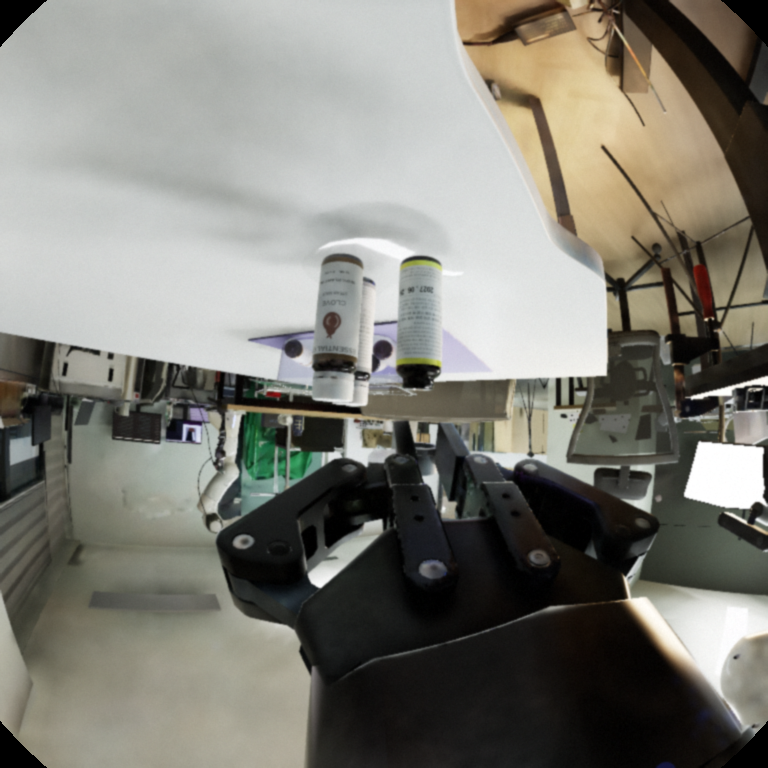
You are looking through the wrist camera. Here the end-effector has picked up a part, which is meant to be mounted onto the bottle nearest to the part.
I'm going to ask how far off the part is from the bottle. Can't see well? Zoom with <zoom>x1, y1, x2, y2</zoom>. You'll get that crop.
<zoom>370, 360, 470, 460</zoom>
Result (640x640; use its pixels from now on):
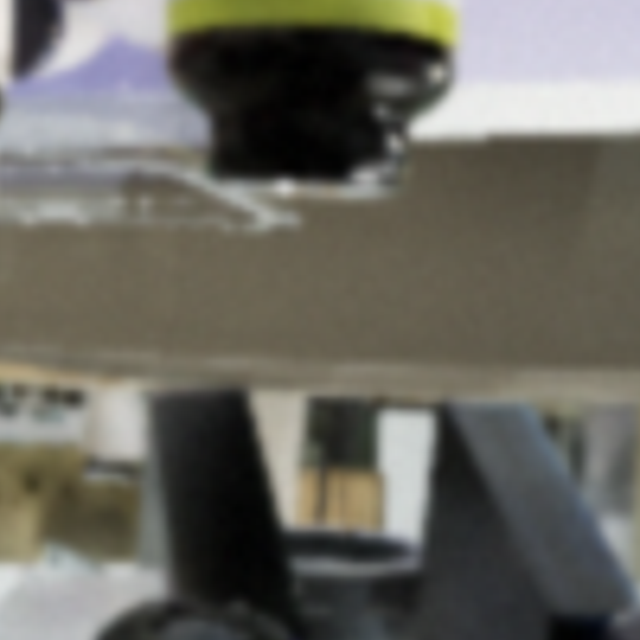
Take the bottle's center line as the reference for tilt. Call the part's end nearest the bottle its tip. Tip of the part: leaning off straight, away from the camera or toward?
Toward
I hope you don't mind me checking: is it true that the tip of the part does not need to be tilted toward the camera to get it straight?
Yes
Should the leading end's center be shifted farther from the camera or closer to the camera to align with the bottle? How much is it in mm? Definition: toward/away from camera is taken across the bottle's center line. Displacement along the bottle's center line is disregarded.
Hard to tell from this view: probably between 17.0 mm closer and 4.0 mm farther. A closer look or another angle would help.
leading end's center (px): (312, 546)
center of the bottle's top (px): (306, 185)
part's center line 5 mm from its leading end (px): (308, 607)
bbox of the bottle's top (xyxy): [206, 174, 406, 196]
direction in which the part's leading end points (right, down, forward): [0.05, -1.00, 0.00]
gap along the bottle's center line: 28.7 mm
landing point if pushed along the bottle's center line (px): (327, 189)
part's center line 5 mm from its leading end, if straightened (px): (309, 608)
